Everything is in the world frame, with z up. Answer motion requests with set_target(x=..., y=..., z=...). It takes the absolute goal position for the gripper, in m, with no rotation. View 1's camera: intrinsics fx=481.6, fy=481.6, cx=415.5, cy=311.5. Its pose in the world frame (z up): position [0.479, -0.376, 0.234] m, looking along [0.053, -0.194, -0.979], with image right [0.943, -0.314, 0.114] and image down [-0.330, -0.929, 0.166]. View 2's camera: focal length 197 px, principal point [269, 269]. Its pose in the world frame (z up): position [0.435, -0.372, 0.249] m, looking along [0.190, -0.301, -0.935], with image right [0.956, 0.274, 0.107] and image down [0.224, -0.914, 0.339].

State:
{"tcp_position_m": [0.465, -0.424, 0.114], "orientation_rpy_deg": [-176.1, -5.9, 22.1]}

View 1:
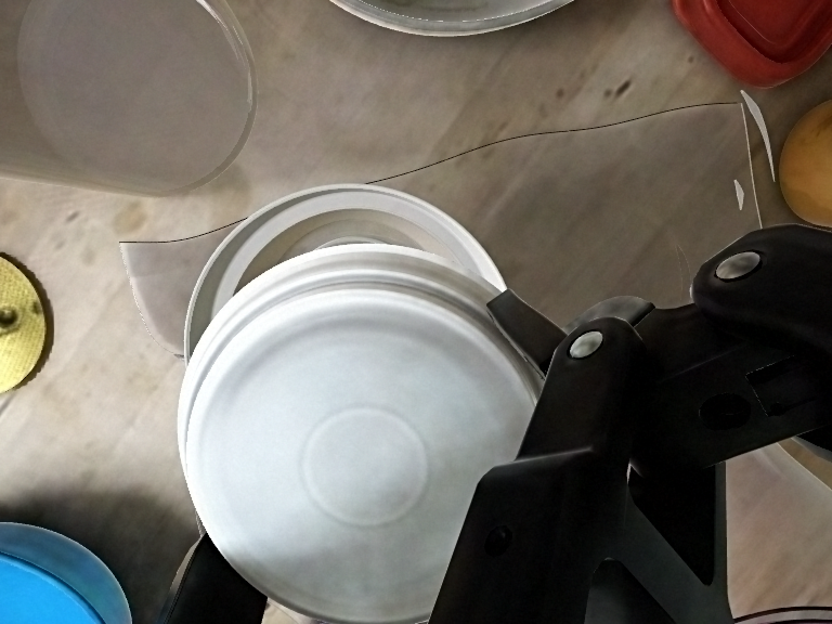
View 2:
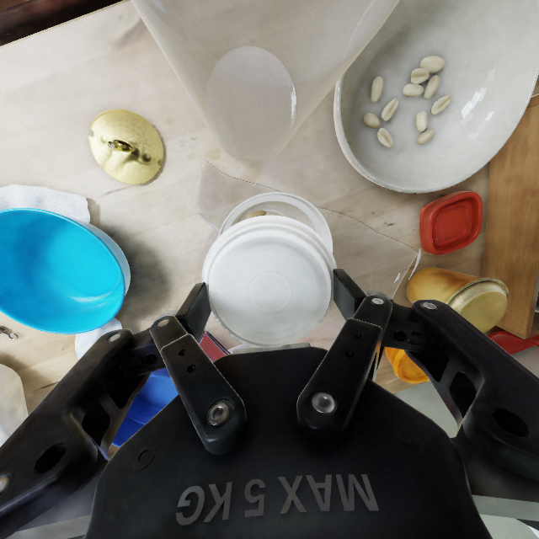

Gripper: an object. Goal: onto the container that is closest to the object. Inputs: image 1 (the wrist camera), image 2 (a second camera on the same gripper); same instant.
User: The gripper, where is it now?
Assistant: [0.465, -0.424, 0.114]
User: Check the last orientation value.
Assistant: [-176.1, -5.9, 22.1]
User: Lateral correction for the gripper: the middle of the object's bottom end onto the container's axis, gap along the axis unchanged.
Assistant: set_target(x=0.467, y=-0.406, z=0.114)
